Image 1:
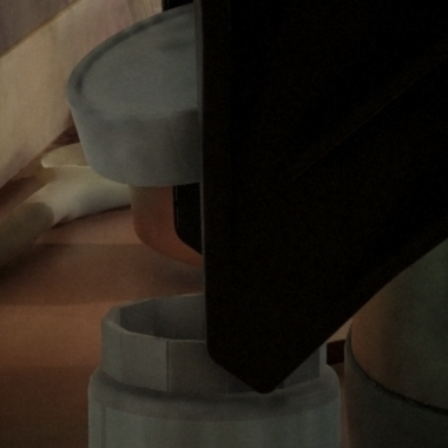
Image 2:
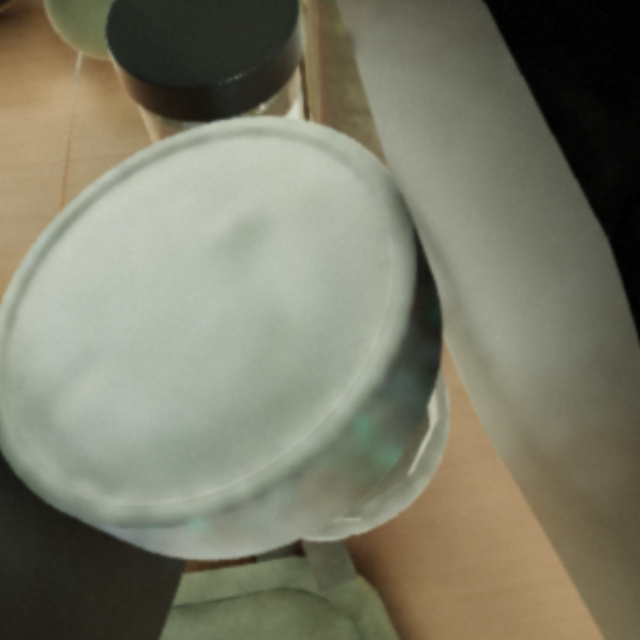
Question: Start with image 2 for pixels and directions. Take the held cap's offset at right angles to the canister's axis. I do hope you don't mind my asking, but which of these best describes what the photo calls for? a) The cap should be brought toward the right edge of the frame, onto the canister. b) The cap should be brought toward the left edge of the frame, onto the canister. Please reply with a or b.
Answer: a
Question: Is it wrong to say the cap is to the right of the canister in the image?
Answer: Yes
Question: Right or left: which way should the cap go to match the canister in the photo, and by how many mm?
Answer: Right, 9.2 mm
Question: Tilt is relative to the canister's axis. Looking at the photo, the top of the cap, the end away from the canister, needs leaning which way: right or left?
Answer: right
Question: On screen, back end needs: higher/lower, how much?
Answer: Lower, 13°
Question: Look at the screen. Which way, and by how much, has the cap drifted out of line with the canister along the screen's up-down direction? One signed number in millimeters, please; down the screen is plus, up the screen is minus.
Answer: +1.5 mm
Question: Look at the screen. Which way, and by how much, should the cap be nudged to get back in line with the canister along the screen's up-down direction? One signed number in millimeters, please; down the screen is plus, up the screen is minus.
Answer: -1.5 mm
